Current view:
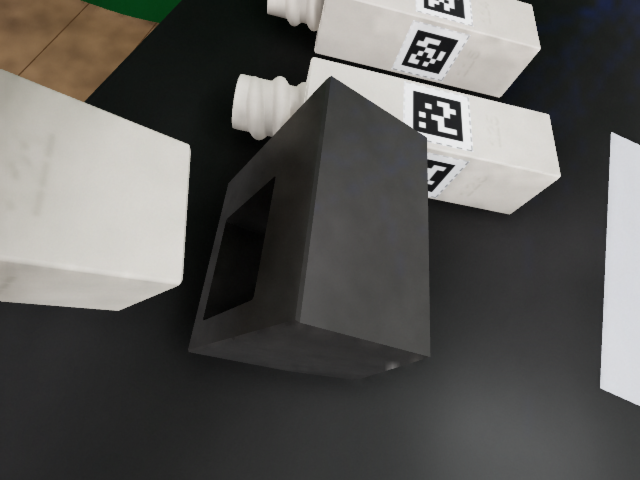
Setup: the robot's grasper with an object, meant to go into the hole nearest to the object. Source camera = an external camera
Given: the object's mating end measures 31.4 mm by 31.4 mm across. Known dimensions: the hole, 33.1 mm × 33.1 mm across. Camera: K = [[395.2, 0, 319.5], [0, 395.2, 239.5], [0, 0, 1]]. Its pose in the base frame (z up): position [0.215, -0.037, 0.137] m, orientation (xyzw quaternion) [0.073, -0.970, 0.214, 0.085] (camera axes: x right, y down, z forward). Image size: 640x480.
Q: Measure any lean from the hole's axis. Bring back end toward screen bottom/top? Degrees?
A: Toward screen top, 5°

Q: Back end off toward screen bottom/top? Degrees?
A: Toward screen bottom, 5°

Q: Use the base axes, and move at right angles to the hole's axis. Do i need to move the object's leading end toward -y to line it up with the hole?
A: yes

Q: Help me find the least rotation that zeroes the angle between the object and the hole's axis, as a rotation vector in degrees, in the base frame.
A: [4, 11, -10]

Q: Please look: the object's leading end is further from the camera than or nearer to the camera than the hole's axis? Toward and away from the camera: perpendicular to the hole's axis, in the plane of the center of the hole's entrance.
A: nearer

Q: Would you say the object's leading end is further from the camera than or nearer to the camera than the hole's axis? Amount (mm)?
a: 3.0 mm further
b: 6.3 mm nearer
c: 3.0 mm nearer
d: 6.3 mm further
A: b

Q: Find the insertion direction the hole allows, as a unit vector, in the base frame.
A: [-0.92, 0.00, -0.39]

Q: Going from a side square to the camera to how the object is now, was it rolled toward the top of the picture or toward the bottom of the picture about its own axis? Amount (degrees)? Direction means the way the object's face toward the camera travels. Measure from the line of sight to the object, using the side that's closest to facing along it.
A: 22 deg up

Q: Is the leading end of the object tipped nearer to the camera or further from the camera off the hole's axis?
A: further

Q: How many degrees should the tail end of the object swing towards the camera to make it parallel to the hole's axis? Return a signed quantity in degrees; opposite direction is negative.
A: -14
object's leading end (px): [154, 232]
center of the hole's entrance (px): [237, 251]
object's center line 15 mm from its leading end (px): [81, 216]
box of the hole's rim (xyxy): [202, 175, 276, 320]
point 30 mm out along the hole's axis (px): [119, 212]
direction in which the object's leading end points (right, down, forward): [0.70, 0.21, 0.69]

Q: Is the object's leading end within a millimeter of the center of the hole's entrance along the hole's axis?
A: no
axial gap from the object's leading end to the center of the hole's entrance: 22.1 mm
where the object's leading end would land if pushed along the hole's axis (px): [242, 260]
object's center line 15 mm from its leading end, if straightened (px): [82, 208]
